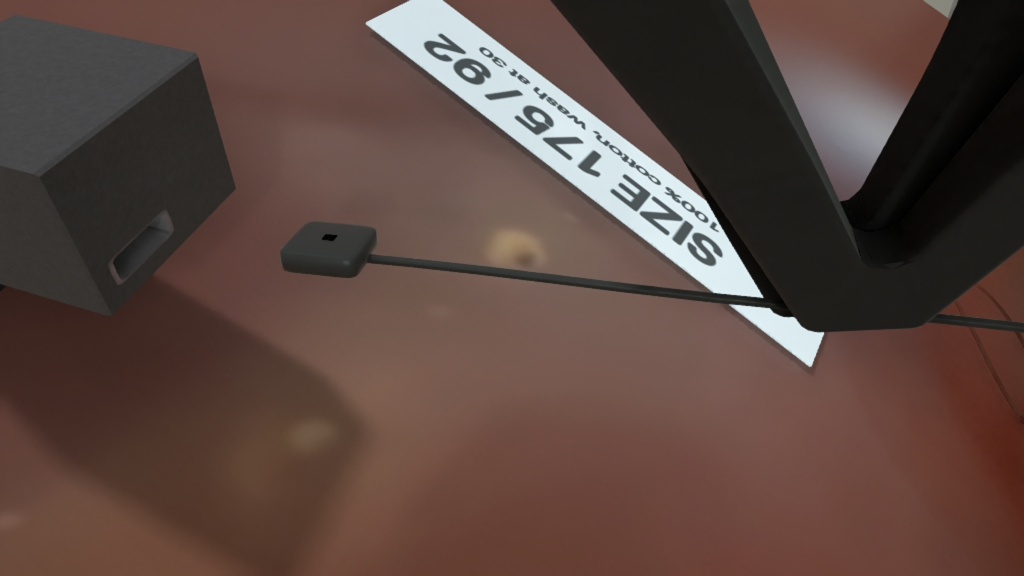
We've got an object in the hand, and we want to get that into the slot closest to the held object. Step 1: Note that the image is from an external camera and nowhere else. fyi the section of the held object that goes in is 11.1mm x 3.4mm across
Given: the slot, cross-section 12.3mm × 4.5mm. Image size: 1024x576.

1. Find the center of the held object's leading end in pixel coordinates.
(292, 244)
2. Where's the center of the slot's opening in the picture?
(142, 246)
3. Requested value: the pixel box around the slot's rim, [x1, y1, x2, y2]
[111, 211, 171, 282]
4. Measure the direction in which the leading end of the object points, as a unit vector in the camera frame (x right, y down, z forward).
[-0.99, -0.12, 0.13]
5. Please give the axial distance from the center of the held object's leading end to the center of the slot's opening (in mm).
28.4 mm
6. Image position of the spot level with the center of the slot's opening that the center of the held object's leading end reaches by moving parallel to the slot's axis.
(119, 199)
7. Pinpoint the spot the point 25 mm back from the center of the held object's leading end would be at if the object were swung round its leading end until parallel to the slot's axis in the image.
(460, 287)
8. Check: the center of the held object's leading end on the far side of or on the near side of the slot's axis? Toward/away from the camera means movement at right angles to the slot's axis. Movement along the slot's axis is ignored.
Near side
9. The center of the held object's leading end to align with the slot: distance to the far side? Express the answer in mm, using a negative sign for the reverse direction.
+7.6
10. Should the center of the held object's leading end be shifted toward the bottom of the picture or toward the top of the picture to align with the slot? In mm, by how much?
Down, 6.0 mm
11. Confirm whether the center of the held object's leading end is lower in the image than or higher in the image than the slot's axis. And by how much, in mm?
Higher, 6.0 mm
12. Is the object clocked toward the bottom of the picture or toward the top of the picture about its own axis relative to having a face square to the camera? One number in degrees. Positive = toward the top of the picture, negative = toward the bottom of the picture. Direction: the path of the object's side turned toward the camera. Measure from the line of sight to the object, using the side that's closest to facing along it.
-29
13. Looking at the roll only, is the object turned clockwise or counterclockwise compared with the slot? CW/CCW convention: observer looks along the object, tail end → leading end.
Clockwise
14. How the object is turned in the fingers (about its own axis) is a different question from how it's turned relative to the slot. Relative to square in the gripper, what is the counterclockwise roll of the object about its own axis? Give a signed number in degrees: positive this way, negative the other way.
-18
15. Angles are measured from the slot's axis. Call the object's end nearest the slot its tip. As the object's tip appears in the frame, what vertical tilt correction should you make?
Tip tilted up
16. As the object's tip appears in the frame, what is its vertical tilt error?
Tip tilted down
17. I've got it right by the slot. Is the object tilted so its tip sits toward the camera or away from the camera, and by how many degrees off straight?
Tip toward the camera, 3°
